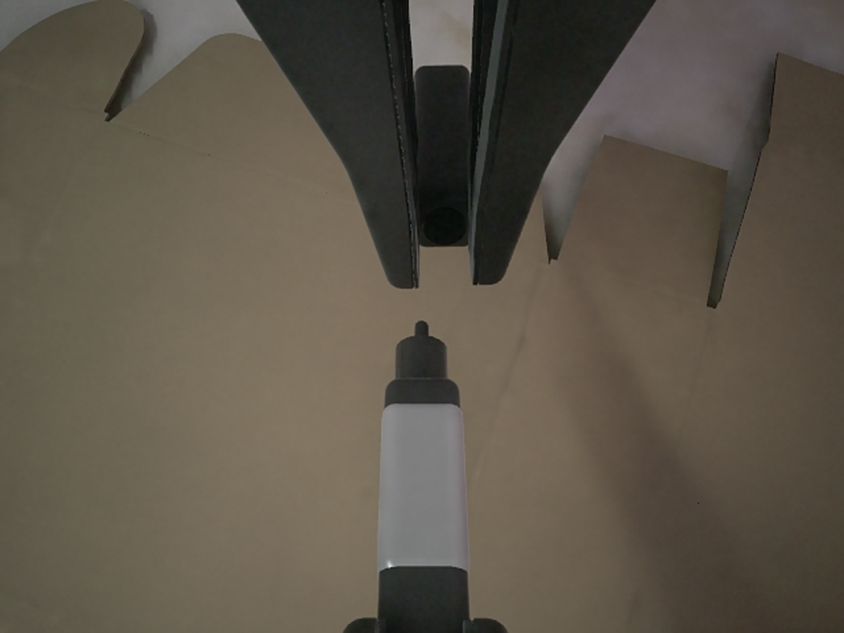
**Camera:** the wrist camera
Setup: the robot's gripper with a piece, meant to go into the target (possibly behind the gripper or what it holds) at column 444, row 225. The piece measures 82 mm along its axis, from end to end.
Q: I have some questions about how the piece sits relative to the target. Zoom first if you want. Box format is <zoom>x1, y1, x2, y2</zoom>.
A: <zoom>260, 160, 640, 540</zoom>
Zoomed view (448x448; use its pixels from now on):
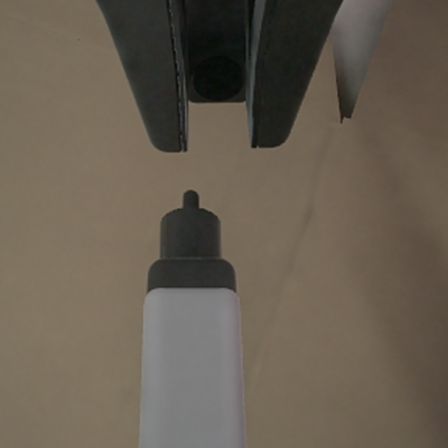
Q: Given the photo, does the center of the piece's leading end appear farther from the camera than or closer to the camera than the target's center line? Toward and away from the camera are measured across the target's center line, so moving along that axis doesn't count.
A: Farther
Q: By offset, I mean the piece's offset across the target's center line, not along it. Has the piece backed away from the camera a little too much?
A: Yes
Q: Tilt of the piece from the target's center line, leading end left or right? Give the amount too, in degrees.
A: 0 degrees
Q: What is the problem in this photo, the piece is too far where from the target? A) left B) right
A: A
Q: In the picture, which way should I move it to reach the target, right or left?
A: right
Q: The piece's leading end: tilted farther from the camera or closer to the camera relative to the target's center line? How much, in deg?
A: 7 degrees farther
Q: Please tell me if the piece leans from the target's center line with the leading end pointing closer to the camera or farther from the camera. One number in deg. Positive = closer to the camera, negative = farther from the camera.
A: -7
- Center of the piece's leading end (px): [190, 191]
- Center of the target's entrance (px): [218, 78]
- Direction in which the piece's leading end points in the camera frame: [-0.01, -0.77, 0.64]
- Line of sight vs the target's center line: 50 degrees
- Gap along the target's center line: 20.2 mm
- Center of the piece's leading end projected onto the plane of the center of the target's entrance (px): [190, 91]
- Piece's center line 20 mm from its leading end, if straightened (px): [190, 306]
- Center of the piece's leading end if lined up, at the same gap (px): [220, 179]
